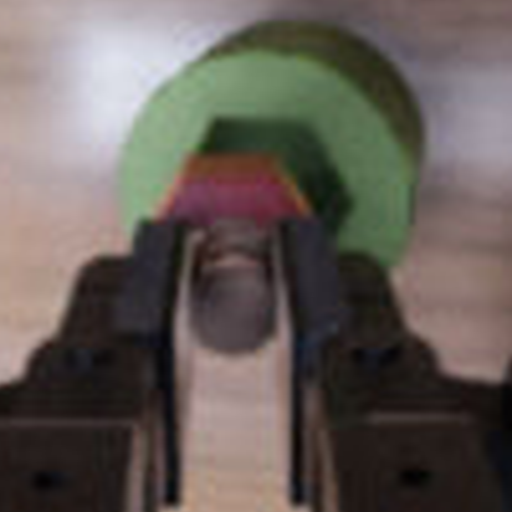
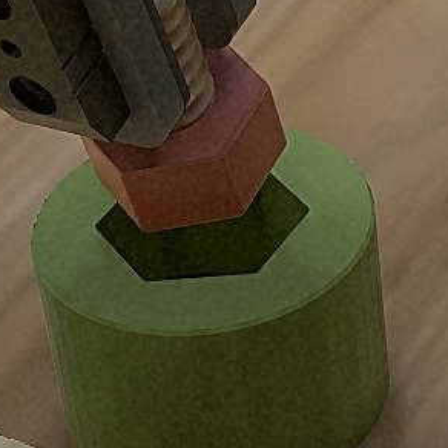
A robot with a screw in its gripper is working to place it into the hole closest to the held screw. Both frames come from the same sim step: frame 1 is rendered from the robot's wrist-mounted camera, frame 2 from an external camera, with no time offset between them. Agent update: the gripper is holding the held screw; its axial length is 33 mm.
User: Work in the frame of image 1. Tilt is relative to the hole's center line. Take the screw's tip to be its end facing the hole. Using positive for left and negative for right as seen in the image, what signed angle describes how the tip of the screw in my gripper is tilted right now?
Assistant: 12.9°
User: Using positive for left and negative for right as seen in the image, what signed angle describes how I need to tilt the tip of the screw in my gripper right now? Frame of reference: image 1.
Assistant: -12.9°
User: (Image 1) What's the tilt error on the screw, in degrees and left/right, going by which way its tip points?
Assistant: 12.9° left
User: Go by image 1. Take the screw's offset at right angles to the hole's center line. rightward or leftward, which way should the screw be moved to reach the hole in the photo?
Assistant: rightward
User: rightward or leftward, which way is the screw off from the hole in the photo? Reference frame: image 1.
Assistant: leftward
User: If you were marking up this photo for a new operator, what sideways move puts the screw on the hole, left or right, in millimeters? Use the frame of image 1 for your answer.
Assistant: Right, 3.1 mm
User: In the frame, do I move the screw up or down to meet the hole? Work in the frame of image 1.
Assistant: up
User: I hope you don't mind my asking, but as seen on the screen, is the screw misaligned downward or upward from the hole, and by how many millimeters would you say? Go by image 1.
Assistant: Downward, 2.5 mm
